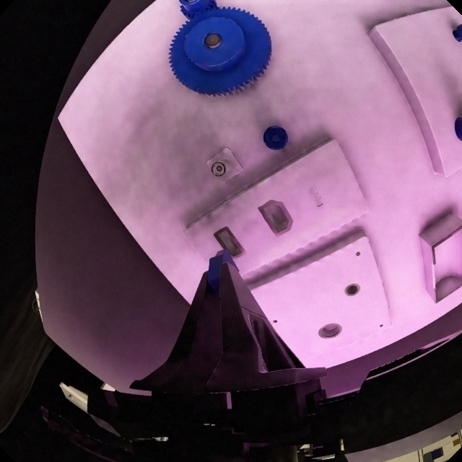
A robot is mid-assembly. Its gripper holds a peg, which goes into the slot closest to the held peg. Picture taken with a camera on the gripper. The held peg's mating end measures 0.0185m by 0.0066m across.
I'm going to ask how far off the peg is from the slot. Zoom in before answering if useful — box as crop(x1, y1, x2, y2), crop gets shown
crop(160, 200, 270, 310)
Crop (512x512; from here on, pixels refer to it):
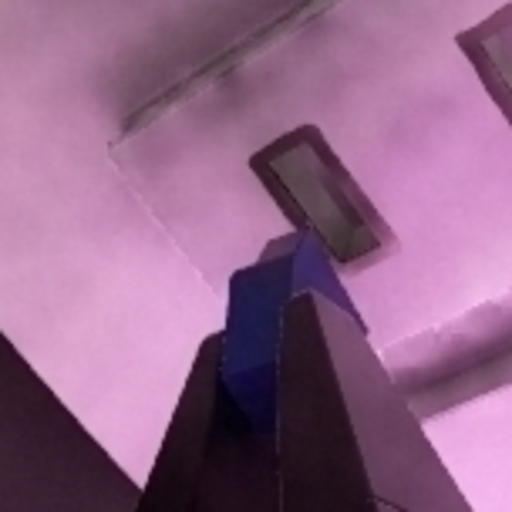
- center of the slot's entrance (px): [324, 205]
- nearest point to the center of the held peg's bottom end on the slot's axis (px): [309, 241]

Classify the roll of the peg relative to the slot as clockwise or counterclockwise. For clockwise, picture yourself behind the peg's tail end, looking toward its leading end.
clockwise
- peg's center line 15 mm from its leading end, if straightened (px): [295, 349]
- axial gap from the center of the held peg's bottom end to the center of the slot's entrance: 10.6 mm
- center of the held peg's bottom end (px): [319, 286]
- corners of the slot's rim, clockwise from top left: [265, 163], [307, 140], [382, 245], [341, 266]
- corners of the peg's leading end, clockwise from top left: [267, 240], [308, 224], [369, 331], [329, 344]
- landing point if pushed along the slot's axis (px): [334, 248]

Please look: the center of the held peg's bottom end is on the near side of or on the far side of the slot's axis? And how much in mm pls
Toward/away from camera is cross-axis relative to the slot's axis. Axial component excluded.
6.3 mm to the far side

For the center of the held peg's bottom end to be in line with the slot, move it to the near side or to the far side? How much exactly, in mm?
6.3 mm to the near side
